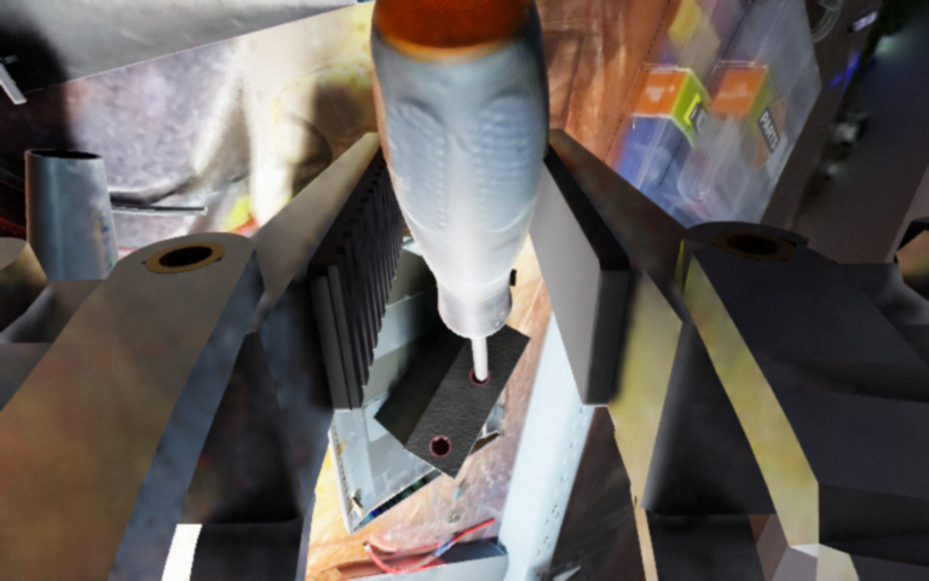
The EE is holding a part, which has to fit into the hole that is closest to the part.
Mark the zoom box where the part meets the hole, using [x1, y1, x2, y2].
[430, 310, 560, 440]
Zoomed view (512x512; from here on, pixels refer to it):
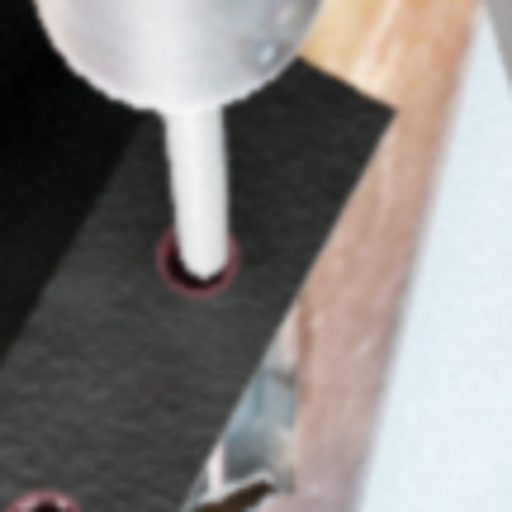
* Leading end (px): (205, 271)
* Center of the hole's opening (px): (198, 256)
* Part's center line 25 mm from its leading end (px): (203, 202)
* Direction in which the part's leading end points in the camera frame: [0.04, 0.45, 0.89]
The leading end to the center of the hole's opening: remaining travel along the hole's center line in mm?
Unclear when looking along the axis: about 0 to 7 mm. A side view would help.
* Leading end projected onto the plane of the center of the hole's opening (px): (204, 274)
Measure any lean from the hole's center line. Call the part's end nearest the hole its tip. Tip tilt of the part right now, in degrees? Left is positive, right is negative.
-3°
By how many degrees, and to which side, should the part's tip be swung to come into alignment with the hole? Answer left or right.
3 degrees, left
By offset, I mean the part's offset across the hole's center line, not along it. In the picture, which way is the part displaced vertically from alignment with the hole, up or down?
Down
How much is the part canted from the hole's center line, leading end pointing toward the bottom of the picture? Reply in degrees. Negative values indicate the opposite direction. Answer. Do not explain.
8
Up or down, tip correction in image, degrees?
Up 8°
